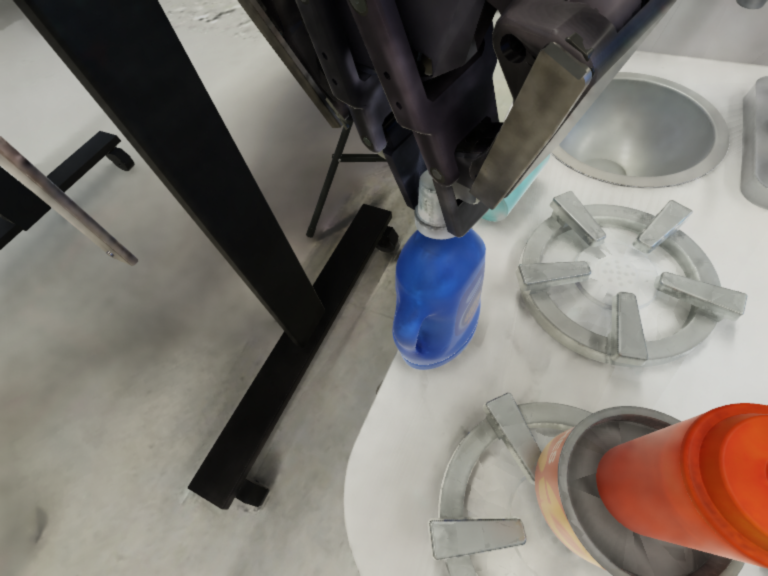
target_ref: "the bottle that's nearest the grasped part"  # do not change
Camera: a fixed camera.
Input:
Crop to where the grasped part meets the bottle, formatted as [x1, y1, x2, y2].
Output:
[400, 190, 500, 290]
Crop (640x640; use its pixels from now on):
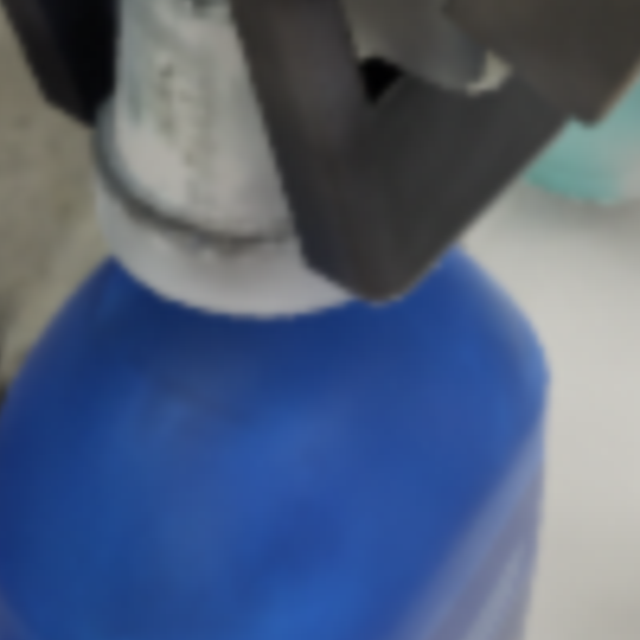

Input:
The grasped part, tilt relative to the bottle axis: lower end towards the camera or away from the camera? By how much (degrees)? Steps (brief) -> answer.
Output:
If it were straight, the grasped part would be seen about 40° from end-on
It's seen about 49° from end-on
Its upper end leans 49 - 40 = 9° away from the camera, so its lower end points towards the camera
=> 9° towards

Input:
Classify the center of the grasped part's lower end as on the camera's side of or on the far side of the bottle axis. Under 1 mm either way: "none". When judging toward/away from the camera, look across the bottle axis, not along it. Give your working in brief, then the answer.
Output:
Lower end at [268, 200], bottle at [242, 318]
Gap along the axis ≈ 7.0 mm
Pushed straight on, it lands at [266, 260]
Its miss has a component of 57.7 px away from the camera
Scale that way ≈ 10.38 px/mm
Offset = 57.7 / 10.38 = 5.6 mm
=> Far side
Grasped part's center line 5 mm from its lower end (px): [267, 148]
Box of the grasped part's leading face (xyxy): [96, 91, 441, 319]
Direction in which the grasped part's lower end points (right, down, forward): [0.12, 0.63, 0.77]
